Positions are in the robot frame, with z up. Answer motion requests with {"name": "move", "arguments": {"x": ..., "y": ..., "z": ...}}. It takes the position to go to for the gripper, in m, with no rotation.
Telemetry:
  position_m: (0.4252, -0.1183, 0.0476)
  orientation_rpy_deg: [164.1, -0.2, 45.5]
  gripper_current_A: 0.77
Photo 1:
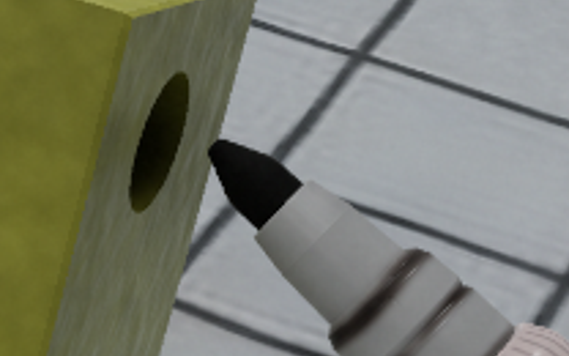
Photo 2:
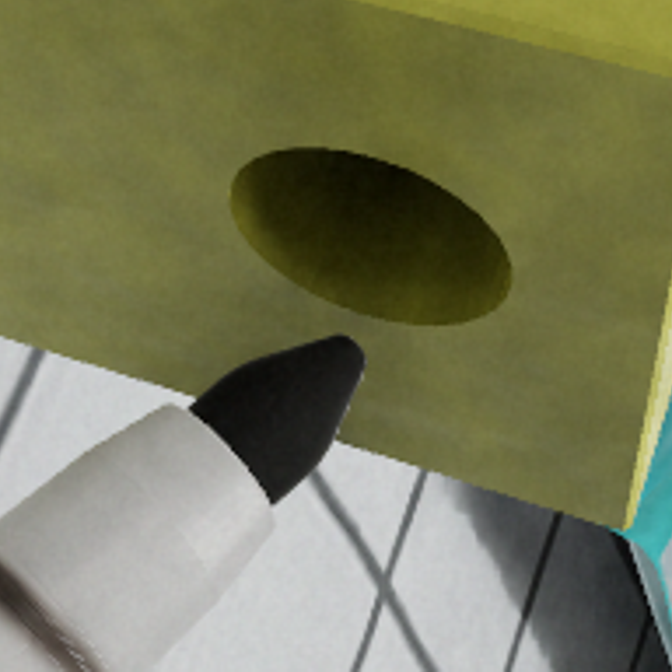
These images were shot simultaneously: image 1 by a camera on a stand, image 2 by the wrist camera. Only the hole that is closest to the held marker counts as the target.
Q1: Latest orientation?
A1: [164.1, -0.2, 45.5]
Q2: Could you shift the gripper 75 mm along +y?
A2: {"name": "move", "arguments": {"x": 0.4252, "y": -0.0433, "z": 0.0476}}
